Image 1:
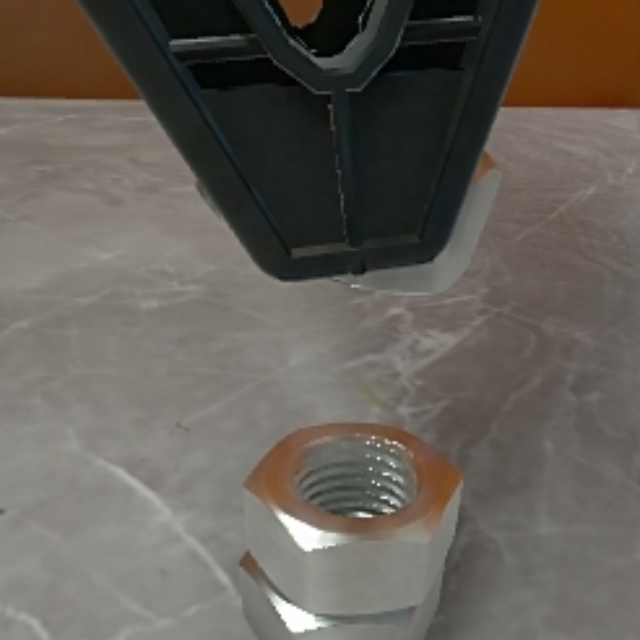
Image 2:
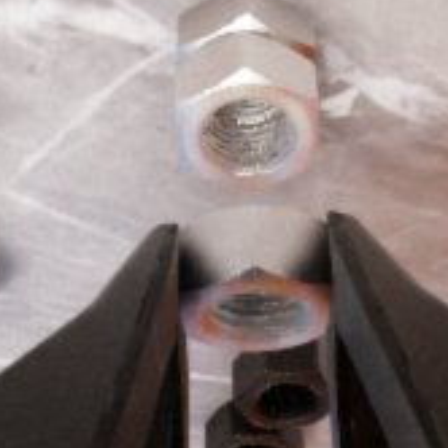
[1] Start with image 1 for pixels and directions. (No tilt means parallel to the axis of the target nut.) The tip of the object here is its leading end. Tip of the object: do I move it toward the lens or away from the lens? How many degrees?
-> Away from the lens, 1.9°
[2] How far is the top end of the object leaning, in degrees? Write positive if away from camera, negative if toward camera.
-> +1.9°
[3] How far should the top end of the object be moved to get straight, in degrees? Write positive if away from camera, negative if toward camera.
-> -1.9°
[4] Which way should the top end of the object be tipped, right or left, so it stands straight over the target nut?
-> It should be tipped left.
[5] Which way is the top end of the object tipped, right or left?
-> It's tipped right.
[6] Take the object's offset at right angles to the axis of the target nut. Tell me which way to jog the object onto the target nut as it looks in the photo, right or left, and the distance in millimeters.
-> Right, 3 millimeters
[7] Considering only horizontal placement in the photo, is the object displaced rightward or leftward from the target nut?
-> It's displaced leftward.
